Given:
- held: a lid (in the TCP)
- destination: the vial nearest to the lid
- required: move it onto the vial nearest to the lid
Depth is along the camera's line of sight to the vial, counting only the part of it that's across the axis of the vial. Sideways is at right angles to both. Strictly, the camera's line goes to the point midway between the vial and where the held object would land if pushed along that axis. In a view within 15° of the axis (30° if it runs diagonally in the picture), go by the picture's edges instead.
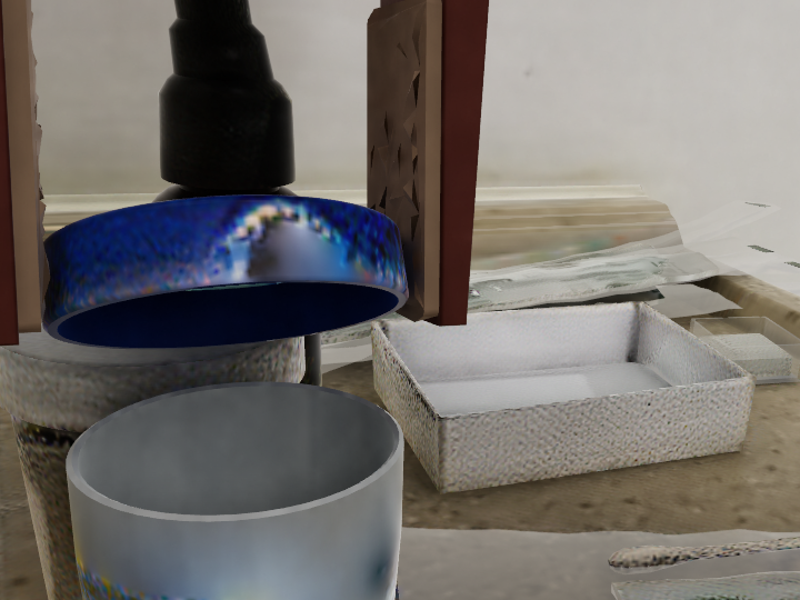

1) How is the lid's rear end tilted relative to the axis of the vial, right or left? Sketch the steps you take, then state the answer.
Bottom at [238, 318]
10 mm back along its center line: [230, 237]
If it were straight, that would be at [235, 237]
The difference has a component of 5.9 px left
At about 9.1 px/mm, that's 5.9 / 9.1 = 0.6 mm
Its rear end leans asin(0.6 / 10) = 3° that way, so its bottom points right
Answer: left
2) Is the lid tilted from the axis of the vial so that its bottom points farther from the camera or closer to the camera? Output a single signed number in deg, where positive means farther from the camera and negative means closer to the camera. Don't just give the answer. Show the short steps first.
If it were straight, the lid would be seen about 71° from end-on
It's seen about 101° from end-on
Its rear end leans 101 - 71 = 30° farther from the camera, so its bottom points closer to the camera
Answer: -30
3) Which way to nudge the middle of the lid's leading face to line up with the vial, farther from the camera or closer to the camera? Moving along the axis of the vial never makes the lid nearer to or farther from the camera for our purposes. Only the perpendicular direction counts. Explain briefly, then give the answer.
Bottom at [238, 318], vial at [244, 439]
Gap along the axis ≈ 12.4 mm
Pushed straight on, it lands at [242, 413]
Its miss has a component of 26.0 px farther from the camera
Scale that way ≈ 3.45 px/mm
Offset = 26.0 / 3.45 = 7.5 mm
Answer: closer
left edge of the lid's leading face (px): [45, 335]
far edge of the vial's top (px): [242, 380]
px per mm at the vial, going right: 9.2
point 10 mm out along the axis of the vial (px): [241, 359]
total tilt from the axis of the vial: 29°
